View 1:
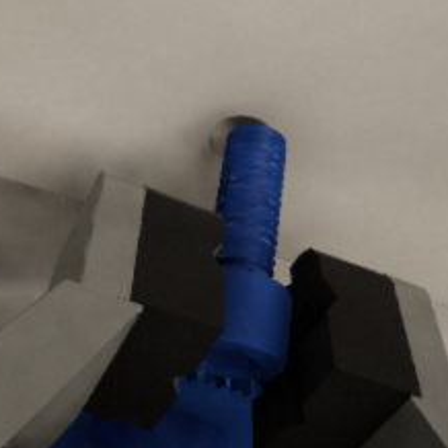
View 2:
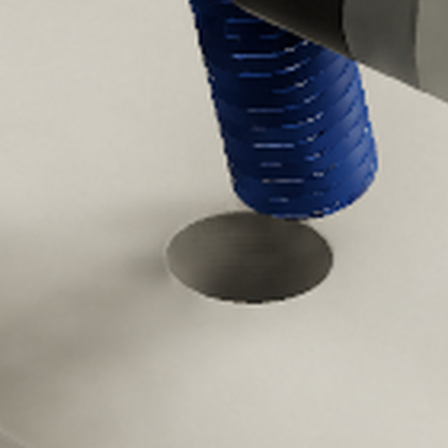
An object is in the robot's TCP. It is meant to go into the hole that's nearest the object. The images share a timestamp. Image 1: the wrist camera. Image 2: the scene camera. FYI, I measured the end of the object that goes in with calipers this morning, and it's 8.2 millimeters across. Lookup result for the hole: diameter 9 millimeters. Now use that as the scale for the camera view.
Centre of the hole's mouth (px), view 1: [240, 140]
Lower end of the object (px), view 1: [256, 141]
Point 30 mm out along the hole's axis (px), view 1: [245, 340]
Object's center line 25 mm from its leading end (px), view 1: [231, 330]
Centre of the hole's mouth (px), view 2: [249, 255]
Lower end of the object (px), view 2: [306, 175]
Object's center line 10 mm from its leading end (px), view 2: [275, 39]
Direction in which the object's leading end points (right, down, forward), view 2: [0.14, 0.76, 0.63]
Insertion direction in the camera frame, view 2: [-0.05, 0.86, 0.51]
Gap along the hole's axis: 3.7 mm
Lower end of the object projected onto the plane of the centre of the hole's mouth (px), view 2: [304, 231]
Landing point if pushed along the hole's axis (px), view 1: [255, 122]
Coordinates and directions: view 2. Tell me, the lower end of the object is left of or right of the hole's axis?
Right
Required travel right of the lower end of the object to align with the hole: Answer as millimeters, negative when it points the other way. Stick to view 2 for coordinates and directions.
-3.0
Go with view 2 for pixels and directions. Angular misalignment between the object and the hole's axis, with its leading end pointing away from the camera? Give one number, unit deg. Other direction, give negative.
9
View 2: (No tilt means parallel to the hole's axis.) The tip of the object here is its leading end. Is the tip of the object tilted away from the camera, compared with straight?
Yes
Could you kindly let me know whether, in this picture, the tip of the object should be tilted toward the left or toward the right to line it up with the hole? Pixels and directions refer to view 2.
The tip should be tilted toward the left.
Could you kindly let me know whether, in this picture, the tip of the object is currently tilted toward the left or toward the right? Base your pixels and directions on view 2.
The tip is tilted toward the right.
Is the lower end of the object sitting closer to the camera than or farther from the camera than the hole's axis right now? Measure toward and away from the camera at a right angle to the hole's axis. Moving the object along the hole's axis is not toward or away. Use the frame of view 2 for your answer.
Farther
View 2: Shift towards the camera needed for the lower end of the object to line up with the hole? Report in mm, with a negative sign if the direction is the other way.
2.6
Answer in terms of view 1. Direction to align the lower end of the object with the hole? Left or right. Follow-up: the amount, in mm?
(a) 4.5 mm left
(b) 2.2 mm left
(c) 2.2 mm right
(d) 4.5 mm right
b
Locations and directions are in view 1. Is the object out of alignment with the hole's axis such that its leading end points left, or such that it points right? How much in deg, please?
Right, 9°
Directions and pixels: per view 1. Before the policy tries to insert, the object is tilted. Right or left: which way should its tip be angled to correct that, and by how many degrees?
Left, 9 degrees
